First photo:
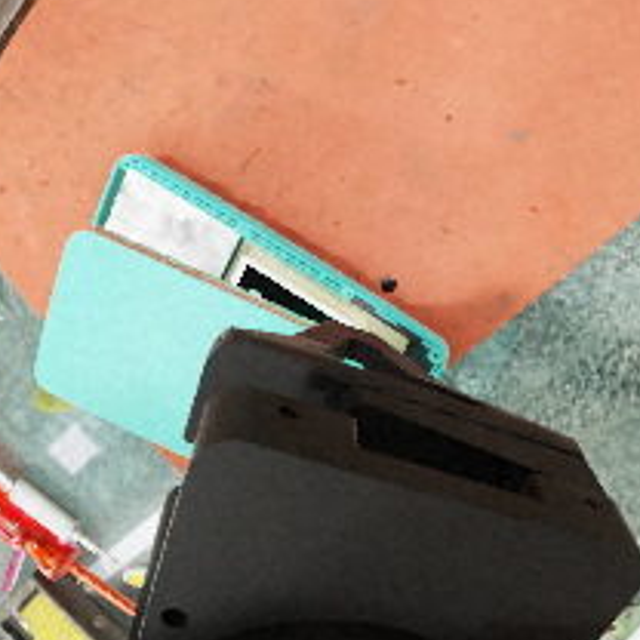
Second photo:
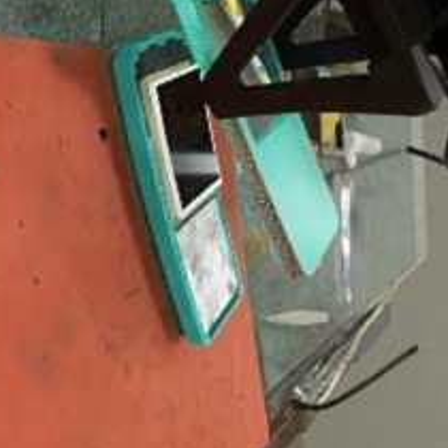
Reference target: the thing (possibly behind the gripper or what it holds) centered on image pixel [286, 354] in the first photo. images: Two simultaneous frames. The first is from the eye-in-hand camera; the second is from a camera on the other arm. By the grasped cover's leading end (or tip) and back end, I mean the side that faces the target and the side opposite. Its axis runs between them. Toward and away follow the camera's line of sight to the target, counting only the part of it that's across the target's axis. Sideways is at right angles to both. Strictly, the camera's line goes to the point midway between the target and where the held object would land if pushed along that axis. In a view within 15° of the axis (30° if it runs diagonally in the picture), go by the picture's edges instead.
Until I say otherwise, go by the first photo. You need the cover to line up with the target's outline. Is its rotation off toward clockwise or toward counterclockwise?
It's off toward counterclockwise.
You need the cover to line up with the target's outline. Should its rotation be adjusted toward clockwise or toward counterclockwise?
It should be adjusted toward clockwise.
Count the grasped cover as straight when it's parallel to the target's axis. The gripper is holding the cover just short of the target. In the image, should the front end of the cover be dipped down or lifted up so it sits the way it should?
down
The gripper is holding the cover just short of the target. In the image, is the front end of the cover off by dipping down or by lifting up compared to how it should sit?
up
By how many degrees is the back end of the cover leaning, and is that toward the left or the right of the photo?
11°, toward the right.
